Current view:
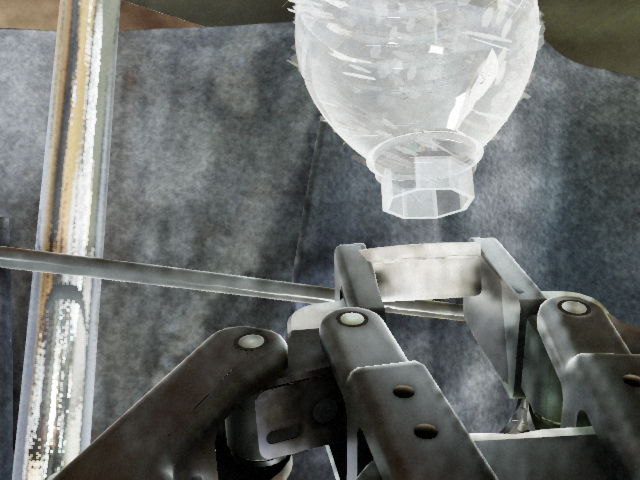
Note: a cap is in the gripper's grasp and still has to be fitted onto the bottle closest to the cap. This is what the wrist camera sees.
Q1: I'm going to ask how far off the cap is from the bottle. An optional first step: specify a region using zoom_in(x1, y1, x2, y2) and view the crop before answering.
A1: zoom_in(310, 120, 500, 310)
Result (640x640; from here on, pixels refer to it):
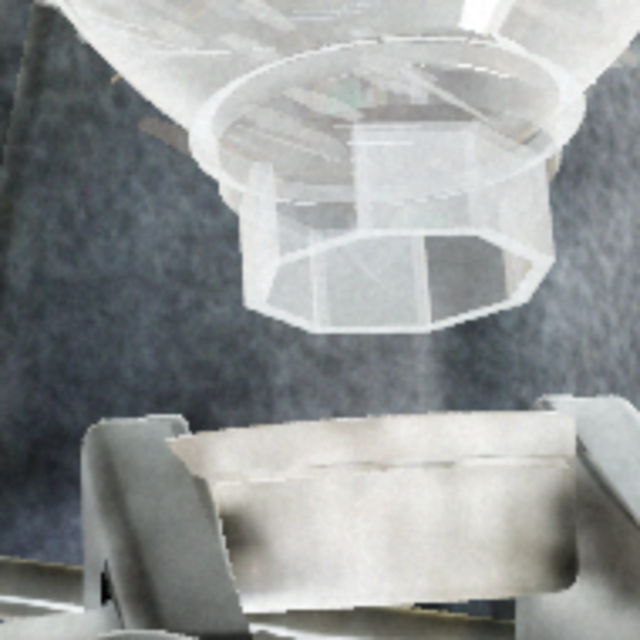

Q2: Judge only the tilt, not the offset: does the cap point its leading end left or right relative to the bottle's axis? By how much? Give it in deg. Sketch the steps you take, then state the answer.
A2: Leading end at [363, 430]
10 mm back along its center line: [373, 574]
If it were straight, that would be at [374, 570]
The difference has a component of 1.2 px left
At about 14.75 px/mm, that's 1.2 / 14.75 = 0.1 mm
Its back end leans asin(0.1 / 10) = 1° that way, so its leading end points right
=> Right, 1°

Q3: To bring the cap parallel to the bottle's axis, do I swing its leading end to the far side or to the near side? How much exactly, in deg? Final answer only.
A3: Far side, 14°

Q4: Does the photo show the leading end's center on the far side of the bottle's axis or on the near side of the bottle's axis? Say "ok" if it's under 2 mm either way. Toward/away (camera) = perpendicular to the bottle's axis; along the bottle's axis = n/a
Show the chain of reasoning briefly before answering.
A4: Leading end at [363, 430], bottle at [397, 283]
Gap along the axis ≈ 13.7 mm
Pushed straight on, it lands at [350, 246]
Its miss has a component of 41.0 px to the near side
Scale that way ≈ 4.91 px/mm
Offset = 41.0 / 4.91 = 8.4 mm
=> Near side

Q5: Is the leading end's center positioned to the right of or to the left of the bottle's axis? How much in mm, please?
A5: Left, 3.2 mm

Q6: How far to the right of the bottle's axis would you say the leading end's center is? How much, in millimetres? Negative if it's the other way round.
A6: -3.2
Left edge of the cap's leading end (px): [159, 443]
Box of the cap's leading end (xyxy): [158, 410, 571, 446]
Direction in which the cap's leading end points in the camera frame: [-0.06, -1.00, 0.08]
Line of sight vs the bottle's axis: 70°
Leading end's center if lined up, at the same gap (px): [411, 460]
